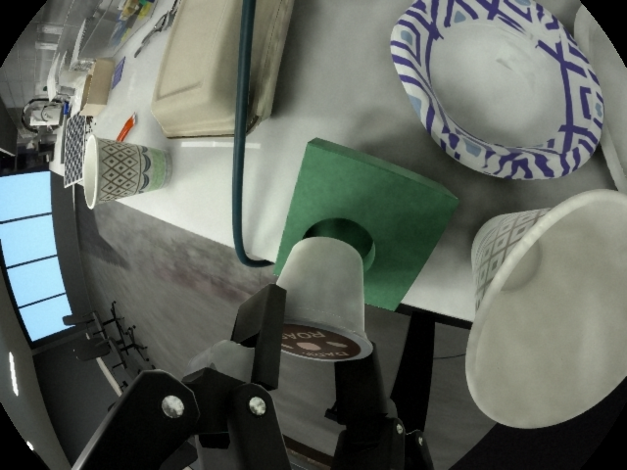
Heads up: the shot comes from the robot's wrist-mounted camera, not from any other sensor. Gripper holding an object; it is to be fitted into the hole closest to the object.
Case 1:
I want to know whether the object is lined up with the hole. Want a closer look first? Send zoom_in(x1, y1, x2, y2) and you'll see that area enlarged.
zoom_in(170, 140, 430, 400)
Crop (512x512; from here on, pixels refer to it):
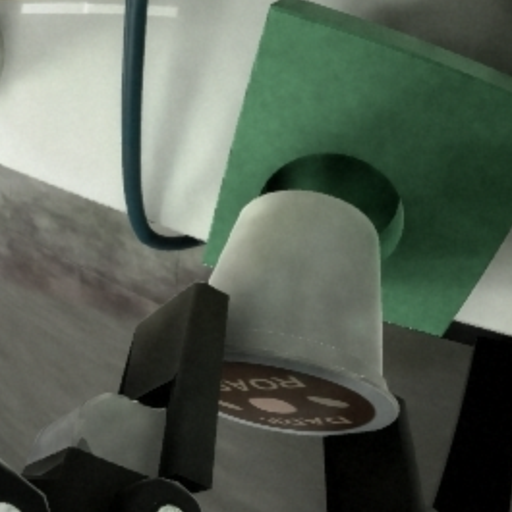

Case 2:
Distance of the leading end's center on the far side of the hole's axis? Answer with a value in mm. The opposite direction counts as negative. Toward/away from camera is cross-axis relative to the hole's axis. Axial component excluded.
-3.1

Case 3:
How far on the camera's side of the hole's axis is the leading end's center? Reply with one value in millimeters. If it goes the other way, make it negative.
+3.1

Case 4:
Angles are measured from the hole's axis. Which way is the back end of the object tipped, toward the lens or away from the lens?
Away from the lens

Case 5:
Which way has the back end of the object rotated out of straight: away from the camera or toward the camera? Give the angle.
Away from the camera, 19°
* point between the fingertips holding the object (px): [284, 358]

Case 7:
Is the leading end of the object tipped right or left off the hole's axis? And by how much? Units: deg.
1° right
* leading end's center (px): [307, 238]
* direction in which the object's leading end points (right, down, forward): [0.18, -0.71, 0.68]
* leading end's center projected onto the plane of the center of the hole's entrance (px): [313, 208]
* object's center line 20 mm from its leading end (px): [294, 305]
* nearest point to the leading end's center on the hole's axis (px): [325, 251]
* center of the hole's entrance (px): [329, 220]
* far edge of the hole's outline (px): [319, 278]
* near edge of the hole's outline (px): [340, 153]
